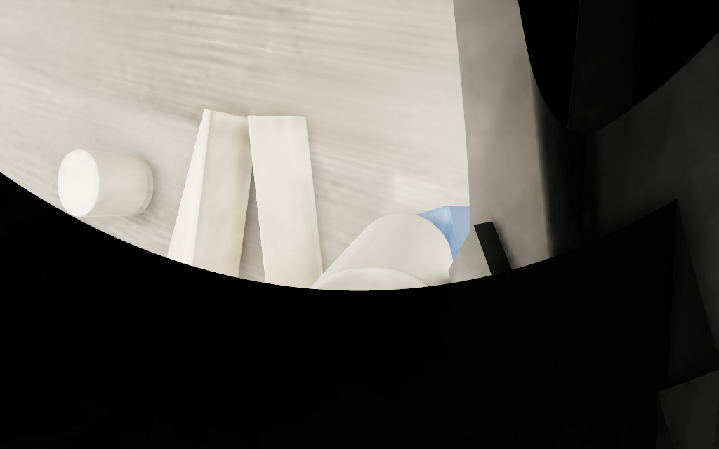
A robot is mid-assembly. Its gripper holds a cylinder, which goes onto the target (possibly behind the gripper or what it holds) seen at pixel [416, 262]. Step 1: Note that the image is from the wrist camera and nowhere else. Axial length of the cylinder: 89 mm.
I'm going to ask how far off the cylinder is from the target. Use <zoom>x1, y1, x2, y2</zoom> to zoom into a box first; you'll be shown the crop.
<zoom>260, 130, 560, 430</zoom>
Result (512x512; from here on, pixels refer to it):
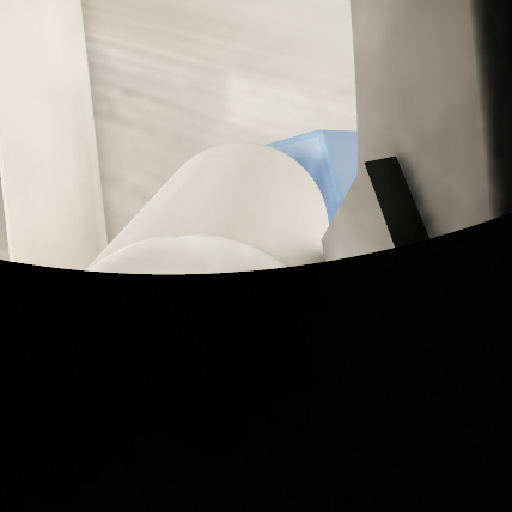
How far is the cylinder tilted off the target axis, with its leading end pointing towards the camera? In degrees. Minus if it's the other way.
-23
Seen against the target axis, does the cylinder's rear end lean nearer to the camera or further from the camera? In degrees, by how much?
Nearer, 23°
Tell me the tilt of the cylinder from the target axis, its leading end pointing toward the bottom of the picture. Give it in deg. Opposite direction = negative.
-9
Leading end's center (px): (241, 226)
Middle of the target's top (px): (266, 226)
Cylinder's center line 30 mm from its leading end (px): (231, 262)
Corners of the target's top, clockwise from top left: (180, 166), (322, 127), (360, 291), (213, 319)
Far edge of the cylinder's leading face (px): (159, 243)
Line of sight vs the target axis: 26°
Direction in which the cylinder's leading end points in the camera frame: [0.12, -0.11, 0.99]
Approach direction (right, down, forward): [0.51, -0.01, 0.86]
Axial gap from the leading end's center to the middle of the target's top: 10 mm
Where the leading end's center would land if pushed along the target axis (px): (267, 223)
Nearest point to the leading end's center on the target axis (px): (241, 229)
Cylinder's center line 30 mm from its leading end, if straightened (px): (148, 239)
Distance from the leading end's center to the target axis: 0 mm
